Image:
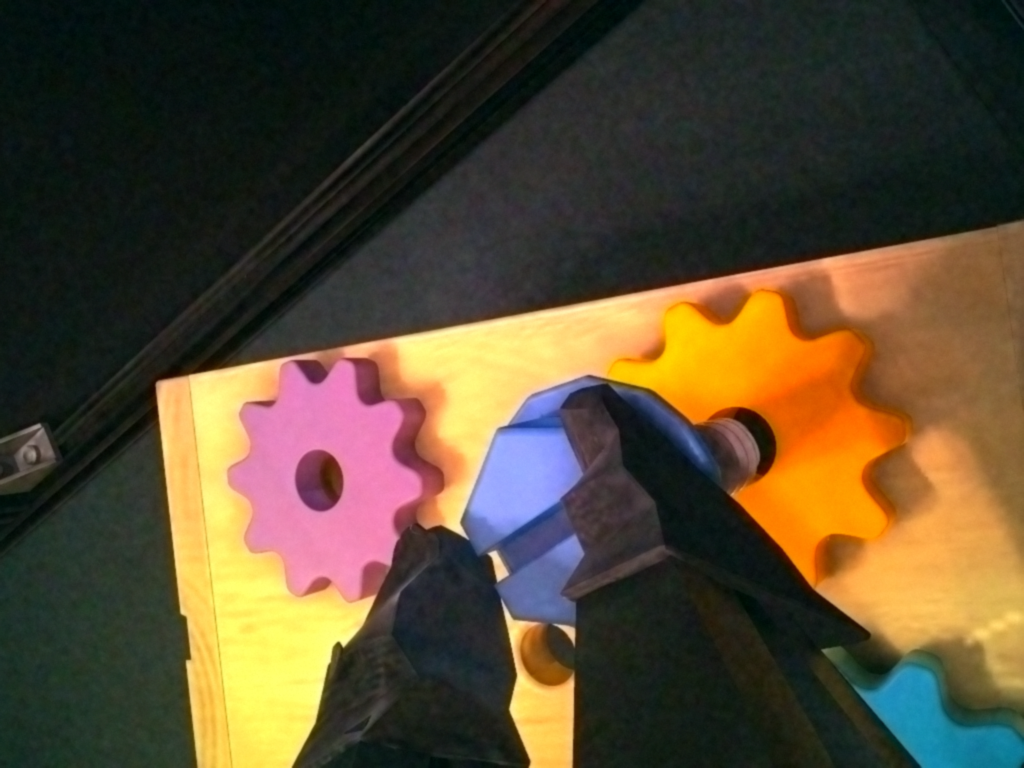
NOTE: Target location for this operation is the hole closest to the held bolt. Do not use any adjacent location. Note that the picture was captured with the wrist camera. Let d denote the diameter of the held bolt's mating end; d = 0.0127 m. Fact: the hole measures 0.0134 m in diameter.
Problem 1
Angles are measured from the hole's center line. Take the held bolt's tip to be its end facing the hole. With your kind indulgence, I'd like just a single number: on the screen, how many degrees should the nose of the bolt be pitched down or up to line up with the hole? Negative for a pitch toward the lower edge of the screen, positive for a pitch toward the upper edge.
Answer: -3°
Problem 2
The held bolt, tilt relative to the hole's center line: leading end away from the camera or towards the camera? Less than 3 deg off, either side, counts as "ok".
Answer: Towards
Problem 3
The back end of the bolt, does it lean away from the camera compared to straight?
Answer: Yes
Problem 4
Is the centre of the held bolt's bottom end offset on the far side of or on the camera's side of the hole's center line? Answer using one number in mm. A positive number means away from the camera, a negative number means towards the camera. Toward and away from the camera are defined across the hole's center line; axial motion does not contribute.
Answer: 0.2
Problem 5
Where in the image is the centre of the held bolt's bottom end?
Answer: (729, 449)
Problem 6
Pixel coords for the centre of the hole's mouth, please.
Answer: (736, 446)
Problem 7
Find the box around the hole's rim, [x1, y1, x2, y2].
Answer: [698, 407, 775, 485]
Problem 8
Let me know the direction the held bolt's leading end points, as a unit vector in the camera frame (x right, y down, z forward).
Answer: [0.54, -0.09, 0.84]
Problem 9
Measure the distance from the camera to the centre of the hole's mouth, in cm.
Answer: 17.6 cm
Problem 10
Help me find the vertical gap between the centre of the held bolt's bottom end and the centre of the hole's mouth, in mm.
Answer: 3.6 mm
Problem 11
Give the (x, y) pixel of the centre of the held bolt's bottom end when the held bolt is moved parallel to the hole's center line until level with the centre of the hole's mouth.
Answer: (735, 447)
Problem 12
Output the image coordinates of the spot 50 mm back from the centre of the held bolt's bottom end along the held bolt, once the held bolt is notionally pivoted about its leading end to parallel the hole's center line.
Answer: (610, 482)
